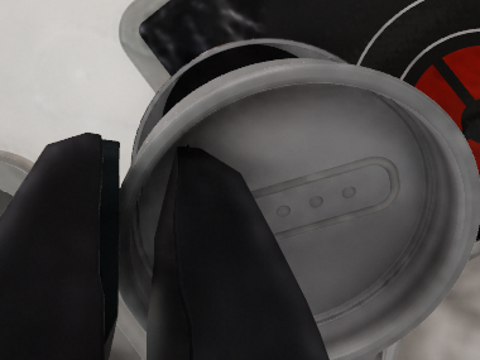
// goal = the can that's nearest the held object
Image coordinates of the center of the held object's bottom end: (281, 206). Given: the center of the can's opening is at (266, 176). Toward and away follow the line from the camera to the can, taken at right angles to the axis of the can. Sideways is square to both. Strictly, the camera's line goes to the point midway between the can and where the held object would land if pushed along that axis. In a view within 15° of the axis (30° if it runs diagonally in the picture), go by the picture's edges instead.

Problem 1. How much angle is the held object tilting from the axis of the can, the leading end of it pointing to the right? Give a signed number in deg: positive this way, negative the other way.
-2.6

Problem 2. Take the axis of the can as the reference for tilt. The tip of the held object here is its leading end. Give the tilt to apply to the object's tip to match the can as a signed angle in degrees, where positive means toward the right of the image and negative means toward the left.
+2.6°

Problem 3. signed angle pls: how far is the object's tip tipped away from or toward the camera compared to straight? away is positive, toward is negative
-18.6°

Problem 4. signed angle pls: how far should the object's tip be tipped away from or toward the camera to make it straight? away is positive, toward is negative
+18.6°

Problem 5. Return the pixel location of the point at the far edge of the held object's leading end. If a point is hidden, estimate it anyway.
(323, 317)

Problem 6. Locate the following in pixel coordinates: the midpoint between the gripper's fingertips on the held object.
(138, 190)

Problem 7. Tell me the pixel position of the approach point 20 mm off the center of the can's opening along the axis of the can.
(278, 205)

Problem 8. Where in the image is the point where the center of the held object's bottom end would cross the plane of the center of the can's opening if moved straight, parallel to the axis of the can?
(269, 178)
